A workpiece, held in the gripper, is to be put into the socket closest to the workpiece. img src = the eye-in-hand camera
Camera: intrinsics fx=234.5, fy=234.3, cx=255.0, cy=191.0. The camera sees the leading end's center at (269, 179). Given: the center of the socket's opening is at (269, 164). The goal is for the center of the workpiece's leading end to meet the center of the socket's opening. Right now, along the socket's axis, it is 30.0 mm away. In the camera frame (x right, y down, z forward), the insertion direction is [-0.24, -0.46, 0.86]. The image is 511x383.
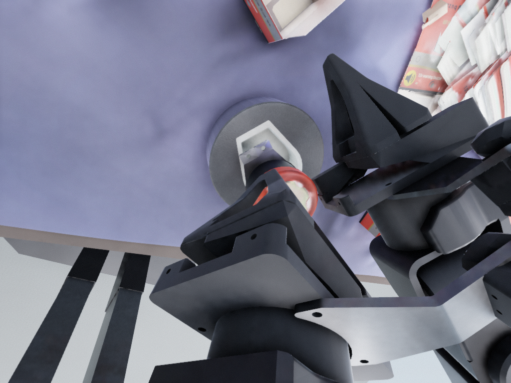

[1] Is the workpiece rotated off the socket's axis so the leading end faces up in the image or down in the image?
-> Down
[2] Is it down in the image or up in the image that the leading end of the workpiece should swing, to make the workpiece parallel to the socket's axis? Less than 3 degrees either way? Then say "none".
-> Up
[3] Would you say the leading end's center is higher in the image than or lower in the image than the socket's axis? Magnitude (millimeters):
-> 1 mm lower
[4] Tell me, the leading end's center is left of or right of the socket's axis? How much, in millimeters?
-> 9 mm left
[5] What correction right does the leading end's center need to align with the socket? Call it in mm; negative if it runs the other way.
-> 9
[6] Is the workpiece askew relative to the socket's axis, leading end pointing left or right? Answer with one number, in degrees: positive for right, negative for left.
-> 3
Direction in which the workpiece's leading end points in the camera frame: [-0.18, -0.38, 0.91]
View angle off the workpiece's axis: 24 degrees
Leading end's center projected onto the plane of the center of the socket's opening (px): (260, 166)
